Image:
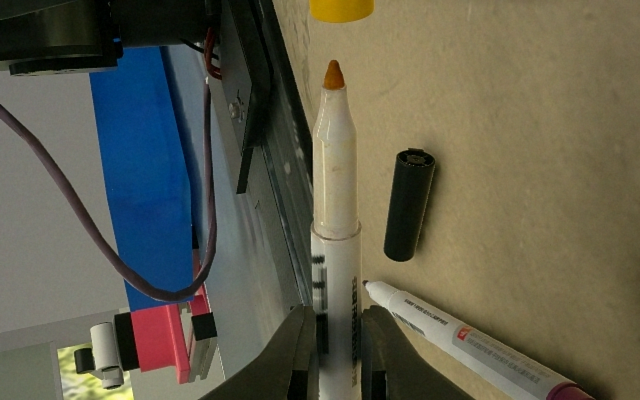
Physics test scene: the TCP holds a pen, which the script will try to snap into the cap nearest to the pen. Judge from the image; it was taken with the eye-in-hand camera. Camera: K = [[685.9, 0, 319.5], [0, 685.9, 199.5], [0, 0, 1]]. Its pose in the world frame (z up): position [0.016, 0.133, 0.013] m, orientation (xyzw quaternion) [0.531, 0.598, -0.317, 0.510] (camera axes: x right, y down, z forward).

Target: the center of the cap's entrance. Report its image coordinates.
(342, 10)

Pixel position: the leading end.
(334, 60)

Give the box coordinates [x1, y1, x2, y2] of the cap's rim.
[315, 0, 370, 21]

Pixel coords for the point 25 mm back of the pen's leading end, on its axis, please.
(335, 187)

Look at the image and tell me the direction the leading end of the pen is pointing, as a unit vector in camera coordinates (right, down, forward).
[-0.02, -0.84, -0.54]

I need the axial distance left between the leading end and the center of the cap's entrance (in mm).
6

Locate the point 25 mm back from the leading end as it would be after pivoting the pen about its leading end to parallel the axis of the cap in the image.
(343, 183)

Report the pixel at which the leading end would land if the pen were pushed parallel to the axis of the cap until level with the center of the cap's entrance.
(331, 25)

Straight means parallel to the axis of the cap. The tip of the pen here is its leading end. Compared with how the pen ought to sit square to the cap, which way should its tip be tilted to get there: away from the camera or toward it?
Toward it

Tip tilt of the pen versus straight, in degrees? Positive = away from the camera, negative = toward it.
+3°

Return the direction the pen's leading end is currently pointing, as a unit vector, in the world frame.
[-0.96, 0.29, 0.04]

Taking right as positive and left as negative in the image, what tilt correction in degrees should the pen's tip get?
-3°

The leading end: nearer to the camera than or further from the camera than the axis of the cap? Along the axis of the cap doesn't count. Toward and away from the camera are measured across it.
Nearer

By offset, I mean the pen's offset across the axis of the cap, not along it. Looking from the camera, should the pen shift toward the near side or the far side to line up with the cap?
Far side

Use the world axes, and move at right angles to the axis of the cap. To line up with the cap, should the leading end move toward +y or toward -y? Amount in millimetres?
5 mm -y

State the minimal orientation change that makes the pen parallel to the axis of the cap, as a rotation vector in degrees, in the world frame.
[1, 4, -2]
